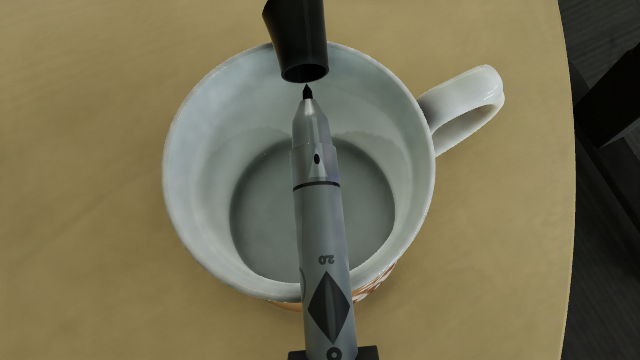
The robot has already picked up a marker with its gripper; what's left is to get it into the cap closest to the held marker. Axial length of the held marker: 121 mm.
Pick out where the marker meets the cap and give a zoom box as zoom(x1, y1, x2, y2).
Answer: zoom(260, 40, 370, 150)
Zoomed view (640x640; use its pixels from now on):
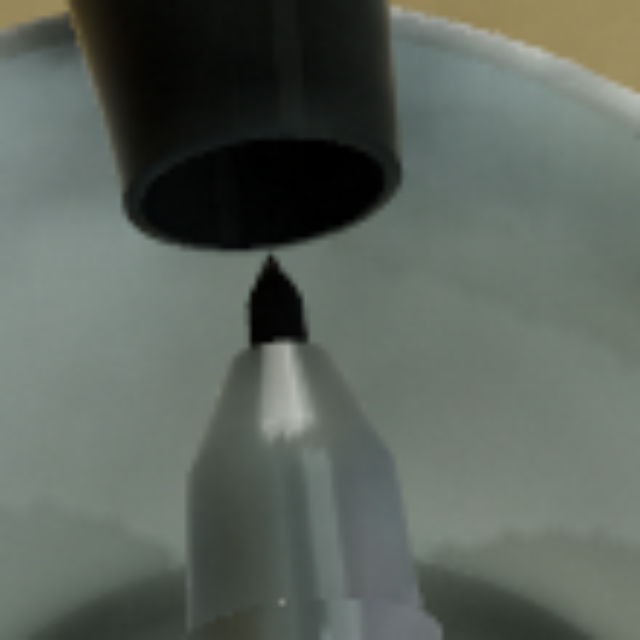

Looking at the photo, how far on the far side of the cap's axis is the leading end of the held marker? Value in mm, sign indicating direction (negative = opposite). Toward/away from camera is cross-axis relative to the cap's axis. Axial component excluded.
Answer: 1.6

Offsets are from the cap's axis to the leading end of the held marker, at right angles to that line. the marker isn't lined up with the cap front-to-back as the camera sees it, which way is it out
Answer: back, away from the camera

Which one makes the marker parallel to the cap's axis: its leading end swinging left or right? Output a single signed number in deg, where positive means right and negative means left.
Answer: -0.9

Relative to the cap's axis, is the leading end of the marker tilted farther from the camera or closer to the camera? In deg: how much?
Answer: 1.5° farther
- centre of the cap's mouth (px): (263, 192)
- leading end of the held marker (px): (270, 252)
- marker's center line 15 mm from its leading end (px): (293, 494)
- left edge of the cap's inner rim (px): (141, 206)
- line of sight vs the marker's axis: 63.9°

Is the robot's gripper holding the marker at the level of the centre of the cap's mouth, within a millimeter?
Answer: no
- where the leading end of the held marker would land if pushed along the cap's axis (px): (264, 205)
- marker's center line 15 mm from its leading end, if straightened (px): (297, 496)
